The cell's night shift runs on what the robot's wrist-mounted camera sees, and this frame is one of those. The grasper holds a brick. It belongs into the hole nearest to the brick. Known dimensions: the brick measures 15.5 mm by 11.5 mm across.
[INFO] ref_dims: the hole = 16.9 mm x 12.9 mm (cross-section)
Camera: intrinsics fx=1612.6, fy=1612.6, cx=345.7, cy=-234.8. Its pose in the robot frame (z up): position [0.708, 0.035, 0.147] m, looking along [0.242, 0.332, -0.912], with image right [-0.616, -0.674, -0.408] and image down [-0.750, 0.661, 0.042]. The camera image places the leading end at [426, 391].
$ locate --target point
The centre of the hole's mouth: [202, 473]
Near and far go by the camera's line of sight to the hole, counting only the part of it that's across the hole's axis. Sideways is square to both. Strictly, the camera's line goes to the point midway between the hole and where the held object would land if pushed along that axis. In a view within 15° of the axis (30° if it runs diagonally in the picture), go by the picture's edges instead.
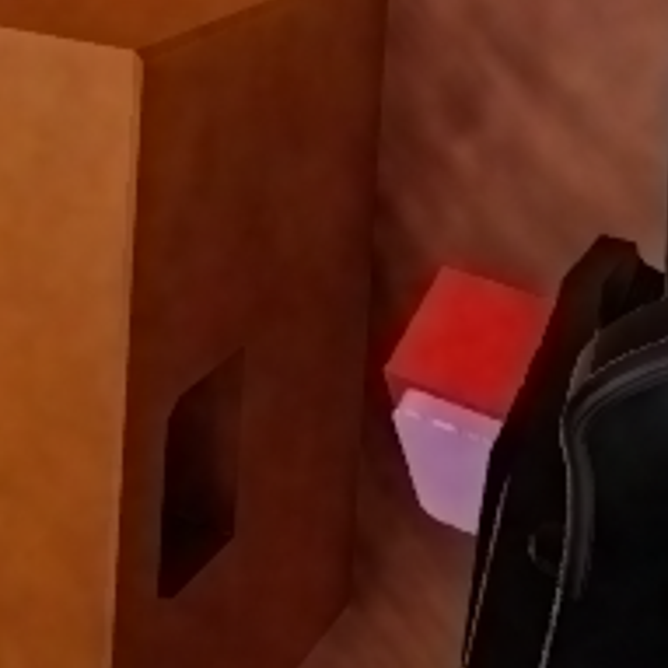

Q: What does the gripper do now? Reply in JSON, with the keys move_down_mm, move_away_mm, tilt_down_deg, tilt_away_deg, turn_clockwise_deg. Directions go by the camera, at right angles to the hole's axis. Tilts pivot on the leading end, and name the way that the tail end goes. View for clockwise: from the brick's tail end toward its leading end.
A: {"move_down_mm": 10.1, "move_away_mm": 8.0, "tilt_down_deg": -5, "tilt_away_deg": 5, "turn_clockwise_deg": 33}
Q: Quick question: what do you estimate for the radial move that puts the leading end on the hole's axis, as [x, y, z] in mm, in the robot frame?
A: [-8.8, 9.1, -2.2]
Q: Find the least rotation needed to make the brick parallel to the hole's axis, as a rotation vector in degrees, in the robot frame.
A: [5, -5, 2]
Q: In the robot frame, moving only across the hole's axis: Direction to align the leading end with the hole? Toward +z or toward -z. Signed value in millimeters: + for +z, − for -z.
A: -2.2
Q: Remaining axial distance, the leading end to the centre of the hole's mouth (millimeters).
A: 19.6 mm
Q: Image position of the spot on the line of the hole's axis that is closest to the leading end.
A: [426, 540]
